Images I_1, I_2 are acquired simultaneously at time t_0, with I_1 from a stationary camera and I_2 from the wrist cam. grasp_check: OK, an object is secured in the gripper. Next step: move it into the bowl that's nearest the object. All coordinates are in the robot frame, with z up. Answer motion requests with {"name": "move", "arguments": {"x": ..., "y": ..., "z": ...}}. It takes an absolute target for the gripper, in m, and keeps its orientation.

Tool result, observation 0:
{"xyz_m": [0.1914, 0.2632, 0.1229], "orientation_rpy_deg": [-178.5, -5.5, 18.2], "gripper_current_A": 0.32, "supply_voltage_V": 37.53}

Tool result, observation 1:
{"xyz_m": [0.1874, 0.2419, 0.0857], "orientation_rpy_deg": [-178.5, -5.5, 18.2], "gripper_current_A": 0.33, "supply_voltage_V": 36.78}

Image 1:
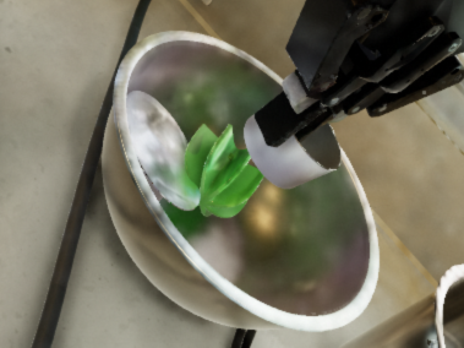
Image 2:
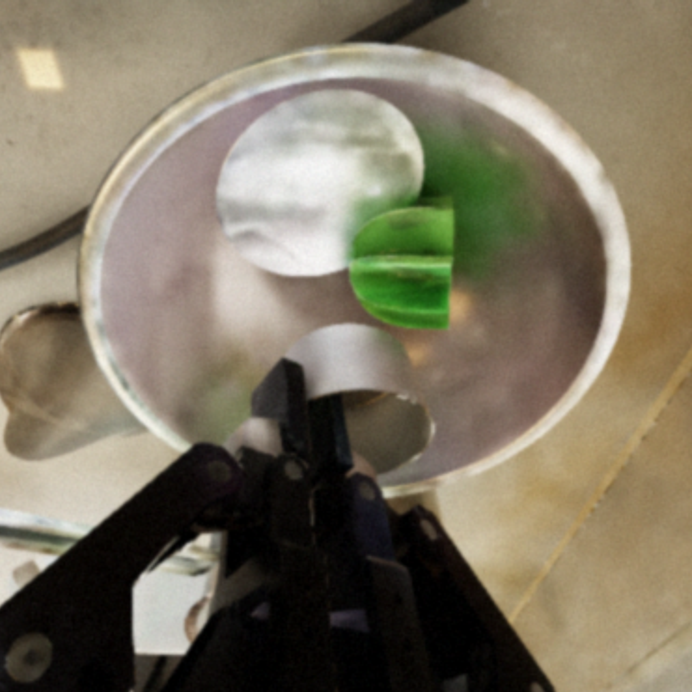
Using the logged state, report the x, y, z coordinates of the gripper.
[0.1874, 0.2419, 0.0857]
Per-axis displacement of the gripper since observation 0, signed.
[-0.0040, -0.0213, -0.0372]
